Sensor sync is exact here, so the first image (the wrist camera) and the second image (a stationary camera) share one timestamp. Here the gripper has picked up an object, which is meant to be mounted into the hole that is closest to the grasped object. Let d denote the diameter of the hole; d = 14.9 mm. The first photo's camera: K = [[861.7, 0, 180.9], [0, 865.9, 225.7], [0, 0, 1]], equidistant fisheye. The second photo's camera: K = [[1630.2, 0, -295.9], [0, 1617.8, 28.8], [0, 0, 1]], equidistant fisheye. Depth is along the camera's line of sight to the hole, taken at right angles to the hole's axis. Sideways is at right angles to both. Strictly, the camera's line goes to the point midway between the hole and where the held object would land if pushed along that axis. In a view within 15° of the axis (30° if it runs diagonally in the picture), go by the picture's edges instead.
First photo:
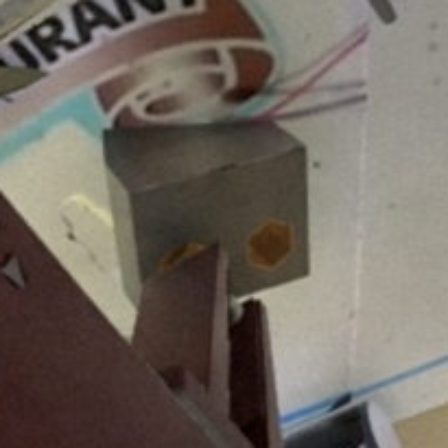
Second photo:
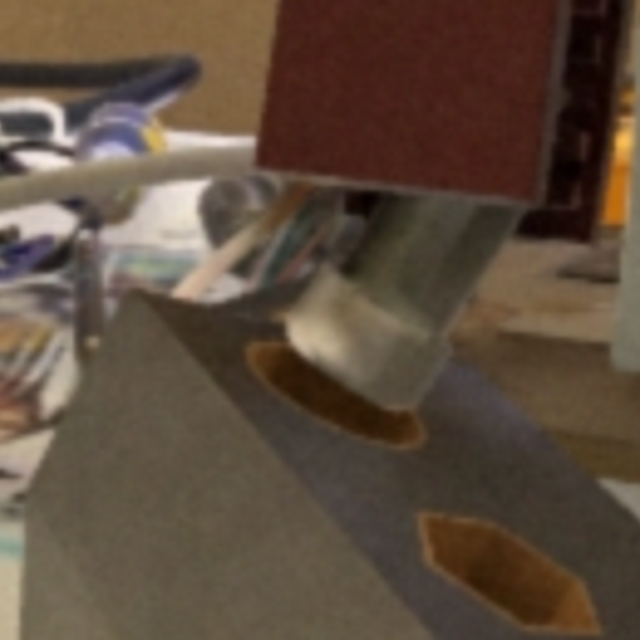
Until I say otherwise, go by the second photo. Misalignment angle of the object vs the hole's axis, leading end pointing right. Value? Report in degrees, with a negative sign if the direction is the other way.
-6

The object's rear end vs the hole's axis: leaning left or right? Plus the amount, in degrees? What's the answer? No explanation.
right, 6°

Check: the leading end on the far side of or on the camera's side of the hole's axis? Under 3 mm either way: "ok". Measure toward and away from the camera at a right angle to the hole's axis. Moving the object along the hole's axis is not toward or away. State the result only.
ok

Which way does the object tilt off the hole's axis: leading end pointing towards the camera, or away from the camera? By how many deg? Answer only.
towards, 9°

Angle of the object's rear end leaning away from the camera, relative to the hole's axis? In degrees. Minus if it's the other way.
9
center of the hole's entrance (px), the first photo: (187, 269)
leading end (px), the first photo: (190, 274)
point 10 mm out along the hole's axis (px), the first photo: (201, 288)
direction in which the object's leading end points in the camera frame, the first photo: [-0.31, -0.27, 0.91]
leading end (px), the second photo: (344, 373)
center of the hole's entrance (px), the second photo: (336, 393)
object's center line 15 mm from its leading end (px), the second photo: (449, 213)
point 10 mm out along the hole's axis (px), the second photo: (393, 283)
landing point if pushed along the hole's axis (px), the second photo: (334, 393)
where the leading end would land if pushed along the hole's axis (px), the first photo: (187, 271)

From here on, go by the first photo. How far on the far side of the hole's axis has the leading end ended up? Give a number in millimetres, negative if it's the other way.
1
